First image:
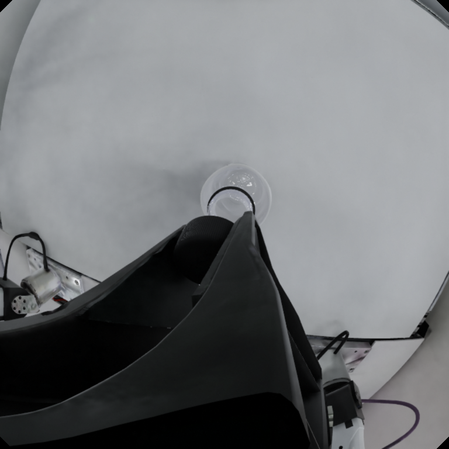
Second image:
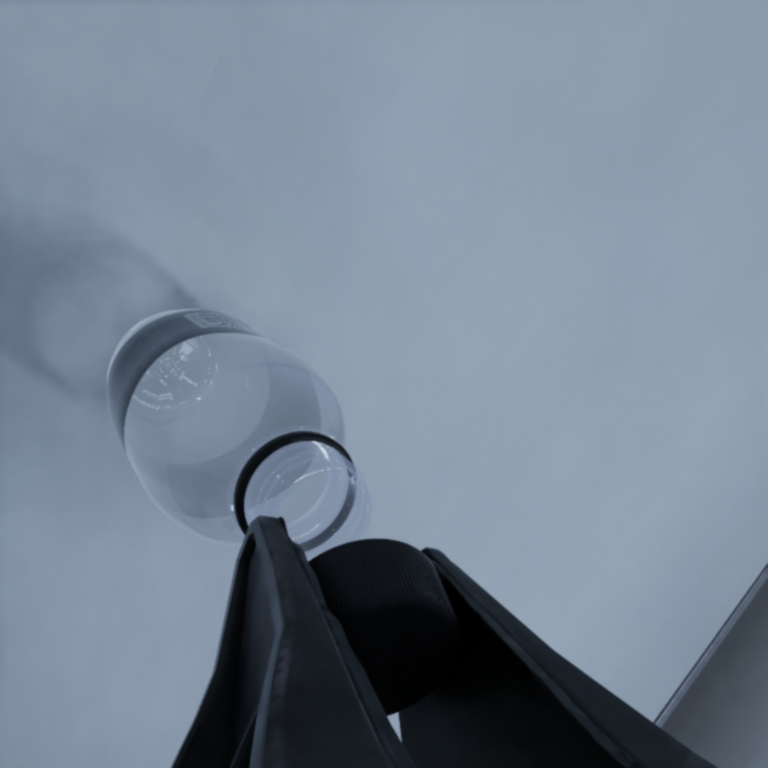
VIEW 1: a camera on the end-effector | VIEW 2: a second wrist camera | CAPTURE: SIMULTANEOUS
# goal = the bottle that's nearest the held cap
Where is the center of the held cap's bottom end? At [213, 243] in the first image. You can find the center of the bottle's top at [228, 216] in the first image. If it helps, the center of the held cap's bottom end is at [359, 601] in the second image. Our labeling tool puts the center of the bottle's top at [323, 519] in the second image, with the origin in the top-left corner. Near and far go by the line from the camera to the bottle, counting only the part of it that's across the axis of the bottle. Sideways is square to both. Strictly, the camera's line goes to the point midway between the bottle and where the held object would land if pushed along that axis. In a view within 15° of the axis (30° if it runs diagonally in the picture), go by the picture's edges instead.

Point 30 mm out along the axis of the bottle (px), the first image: [222, 233]
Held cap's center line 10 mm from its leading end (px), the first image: [209, 258]
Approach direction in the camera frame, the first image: [0.12, -0.28, 0.95]
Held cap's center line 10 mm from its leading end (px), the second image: [372, 646]
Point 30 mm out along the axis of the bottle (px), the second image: [390, 585]
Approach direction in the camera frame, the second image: [-0.48, -0.24, 0.84]
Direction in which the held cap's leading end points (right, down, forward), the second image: [-0.26, -0.48, 0.84]
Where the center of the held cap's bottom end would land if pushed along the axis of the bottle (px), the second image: [297, 532]
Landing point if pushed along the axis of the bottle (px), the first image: [222, 224]
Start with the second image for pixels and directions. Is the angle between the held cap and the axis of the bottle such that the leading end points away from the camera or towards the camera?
Towards
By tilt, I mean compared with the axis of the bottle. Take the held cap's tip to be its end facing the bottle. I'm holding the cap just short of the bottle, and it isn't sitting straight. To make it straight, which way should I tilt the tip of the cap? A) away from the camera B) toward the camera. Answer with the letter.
A
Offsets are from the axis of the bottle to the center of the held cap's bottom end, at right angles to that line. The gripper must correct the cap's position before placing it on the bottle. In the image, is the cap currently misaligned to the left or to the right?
To the left
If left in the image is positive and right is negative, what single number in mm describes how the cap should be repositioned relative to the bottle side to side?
-6.0 mm
